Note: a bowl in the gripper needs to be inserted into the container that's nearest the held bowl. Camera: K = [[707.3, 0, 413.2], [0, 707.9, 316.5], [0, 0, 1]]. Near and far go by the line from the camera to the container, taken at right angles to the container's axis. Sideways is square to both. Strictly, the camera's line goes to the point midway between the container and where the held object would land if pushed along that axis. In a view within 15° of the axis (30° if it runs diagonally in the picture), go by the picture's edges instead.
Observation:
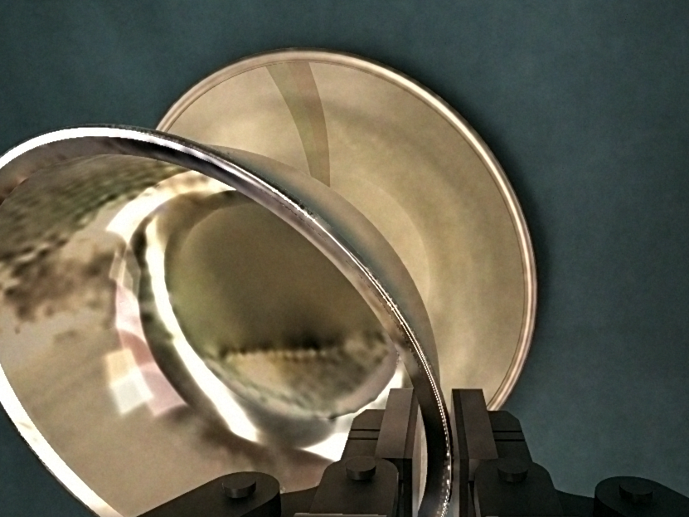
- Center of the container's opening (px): (313, 284)
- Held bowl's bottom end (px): (279, 313)
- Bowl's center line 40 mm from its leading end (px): (194, 396)
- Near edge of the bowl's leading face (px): (377, 246)
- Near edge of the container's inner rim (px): (483, 163)
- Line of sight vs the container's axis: 30.9 degrees
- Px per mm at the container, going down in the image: 3.3

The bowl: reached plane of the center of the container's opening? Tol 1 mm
No
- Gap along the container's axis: 22.7 mm
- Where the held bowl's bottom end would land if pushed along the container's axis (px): (313, 288)
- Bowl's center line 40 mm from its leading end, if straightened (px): (197, 371)

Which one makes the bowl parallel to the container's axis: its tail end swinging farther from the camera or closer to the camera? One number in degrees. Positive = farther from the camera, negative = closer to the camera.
-8.7

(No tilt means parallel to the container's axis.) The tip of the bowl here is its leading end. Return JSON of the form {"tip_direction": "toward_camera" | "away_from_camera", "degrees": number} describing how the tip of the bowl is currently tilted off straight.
{"tip_direction": "toward_camera", "degrees": 8.7}

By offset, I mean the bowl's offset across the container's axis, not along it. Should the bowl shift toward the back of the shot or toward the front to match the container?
Toward the front
